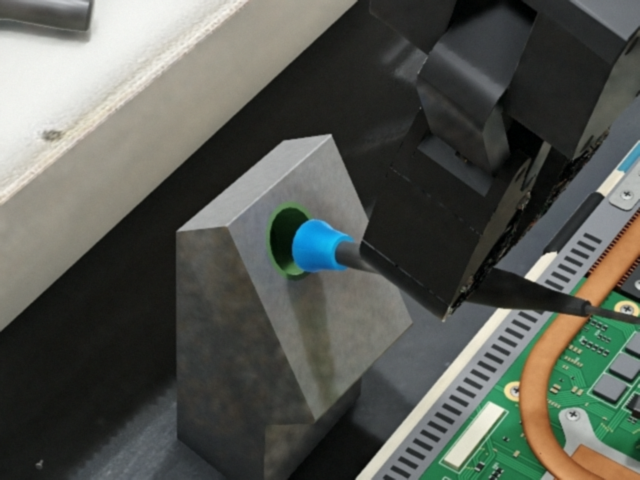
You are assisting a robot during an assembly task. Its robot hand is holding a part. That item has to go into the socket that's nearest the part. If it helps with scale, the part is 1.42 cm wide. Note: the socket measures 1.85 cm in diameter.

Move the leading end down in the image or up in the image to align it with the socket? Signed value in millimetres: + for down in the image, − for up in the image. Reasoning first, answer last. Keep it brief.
Leading end at (308, 244), socket at (292, 241)
Gap along the axis ≈ 4.9 mm
Pushed straight in, it lands at (295, 246)
Its miss has a component of 5.2 px down in the image
Scale that way ≈ 3.65 px/mm
Offset = 5.2 / 3.65 = 1.4 mm
Answer: -1.4
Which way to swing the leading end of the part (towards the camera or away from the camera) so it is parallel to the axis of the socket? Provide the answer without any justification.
Towards
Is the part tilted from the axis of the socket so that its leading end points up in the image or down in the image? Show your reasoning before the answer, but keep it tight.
Leading end at (308, 244)
50 mm back along its center line: (443, 276)
If it were straight, that would be at (451, 230)
The difference has a component of 44.7 px down in the image
At about 3.85 px/mm, that's 44.7 / 3.85 = 11.6 mm
Its back end leans asin(11.6 / 50) = 13° that way, so its leading end points up in the image
Answer: Up
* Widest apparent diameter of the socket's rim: 67 px
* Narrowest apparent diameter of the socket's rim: 45 px
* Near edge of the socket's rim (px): (269, 243)
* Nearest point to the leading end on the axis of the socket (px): (306, 239)
